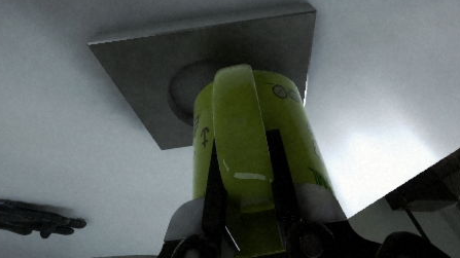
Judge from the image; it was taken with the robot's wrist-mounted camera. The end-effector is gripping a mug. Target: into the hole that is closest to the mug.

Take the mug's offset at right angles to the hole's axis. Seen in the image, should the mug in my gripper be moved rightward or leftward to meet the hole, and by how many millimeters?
Leftward, 26.9 mm
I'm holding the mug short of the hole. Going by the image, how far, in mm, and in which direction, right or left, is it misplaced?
26.9 mm, right
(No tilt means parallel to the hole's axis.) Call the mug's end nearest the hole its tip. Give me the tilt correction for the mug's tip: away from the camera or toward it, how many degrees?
Away from the camera, 13°
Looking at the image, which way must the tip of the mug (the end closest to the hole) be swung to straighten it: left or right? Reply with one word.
right
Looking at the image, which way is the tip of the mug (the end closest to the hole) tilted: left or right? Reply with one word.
left
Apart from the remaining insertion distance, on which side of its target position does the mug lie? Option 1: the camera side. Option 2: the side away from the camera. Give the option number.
1
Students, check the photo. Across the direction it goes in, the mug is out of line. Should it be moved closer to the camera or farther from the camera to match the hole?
Farther
